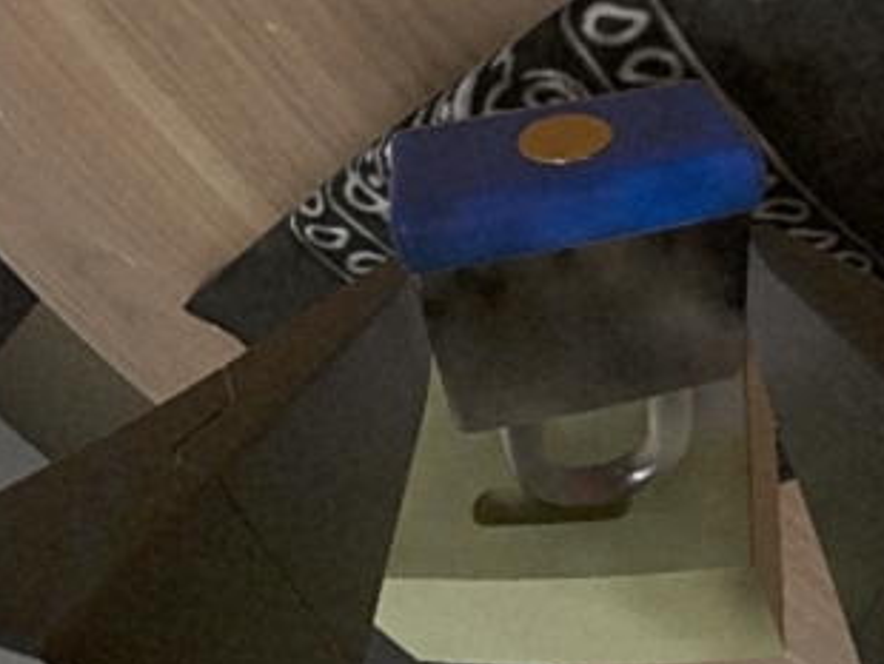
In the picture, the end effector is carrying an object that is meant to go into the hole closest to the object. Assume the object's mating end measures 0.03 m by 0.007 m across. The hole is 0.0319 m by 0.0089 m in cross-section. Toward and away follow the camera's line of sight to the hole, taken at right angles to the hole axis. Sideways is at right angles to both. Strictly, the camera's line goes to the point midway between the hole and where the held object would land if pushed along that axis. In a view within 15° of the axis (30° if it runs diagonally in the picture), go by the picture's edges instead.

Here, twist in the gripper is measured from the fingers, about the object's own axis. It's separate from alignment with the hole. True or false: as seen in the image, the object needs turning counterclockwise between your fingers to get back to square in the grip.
False
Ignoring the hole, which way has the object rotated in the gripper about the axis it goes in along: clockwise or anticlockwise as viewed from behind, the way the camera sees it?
anticlockwise
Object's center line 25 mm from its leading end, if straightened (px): [556, 408]
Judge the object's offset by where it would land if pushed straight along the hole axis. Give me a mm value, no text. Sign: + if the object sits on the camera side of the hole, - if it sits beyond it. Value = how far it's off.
9
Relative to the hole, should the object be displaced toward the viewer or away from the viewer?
Away from the viewer
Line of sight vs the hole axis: 39°
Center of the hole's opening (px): [550, 504]
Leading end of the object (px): [604, 495]
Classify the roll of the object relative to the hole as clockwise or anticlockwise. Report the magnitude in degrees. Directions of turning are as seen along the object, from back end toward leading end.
18° anticlockwise
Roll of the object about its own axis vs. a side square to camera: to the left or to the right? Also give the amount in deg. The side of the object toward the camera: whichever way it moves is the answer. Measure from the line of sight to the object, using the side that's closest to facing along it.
8° right
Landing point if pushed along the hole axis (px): [614, 511]
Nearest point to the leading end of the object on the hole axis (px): [539, 487]
